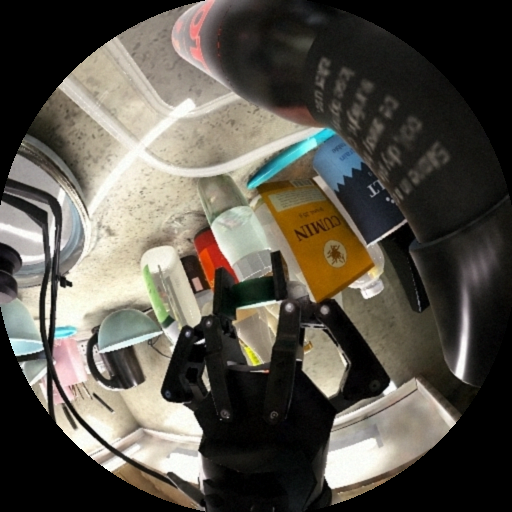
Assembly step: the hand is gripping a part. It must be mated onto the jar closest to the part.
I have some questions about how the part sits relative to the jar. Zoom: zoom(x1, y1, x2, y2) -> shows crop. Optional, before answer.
zoom(220, 220, 320, 320)
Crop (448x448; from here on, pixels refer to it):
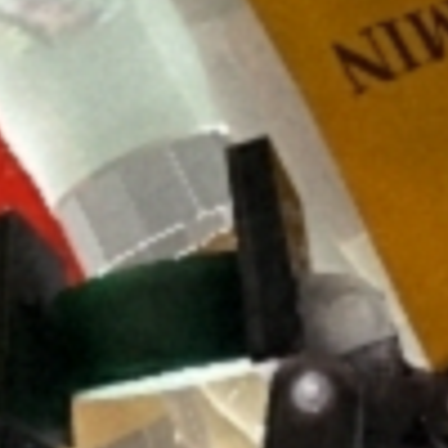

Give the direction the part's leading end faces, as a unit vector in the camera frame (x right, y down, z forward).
[-0.20, -0.92, 0.34]

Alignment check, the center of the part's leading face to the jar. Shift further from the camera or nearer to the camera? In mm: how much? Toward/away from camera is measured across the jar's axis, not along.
Unclear from this view: probably between 0 mm and 24 mm further. I'd look again from closer, or from another side.

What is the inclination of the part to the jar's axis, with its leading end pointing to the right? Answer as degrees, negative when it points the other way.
14.5

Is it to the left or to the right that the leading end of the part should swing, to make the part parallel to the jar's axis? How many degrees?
14.5 degrees left

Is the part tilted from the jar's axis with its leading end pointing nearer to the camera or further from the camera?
further

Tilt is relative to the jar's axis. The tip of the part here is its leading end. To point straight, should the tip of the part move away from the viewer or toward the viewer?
toward

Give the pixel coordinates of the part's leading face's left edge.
(53, 306)

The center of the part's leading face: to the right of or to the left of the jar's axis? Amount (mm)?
5 mm left

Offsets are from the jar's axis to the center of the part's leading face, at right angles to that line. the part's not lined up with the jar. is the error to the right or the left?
to the left

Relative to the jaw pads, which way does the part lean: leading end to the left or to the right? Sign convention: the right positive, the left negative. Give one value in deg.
-0.6

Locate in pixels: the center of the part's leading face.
(166, 282)

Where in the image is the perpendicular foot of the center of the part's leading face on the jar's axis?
(191, 273)

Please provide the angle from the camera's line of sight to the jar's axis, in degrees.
81.9

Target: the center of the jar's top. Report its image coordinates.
(176, 243)

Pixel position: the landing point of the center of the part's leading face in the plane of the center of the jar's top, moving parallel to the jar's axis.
(151, 251)

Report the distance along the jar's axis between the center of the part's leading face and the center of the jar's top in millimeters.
6 mm

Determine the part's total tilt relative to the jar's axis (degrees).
15.6
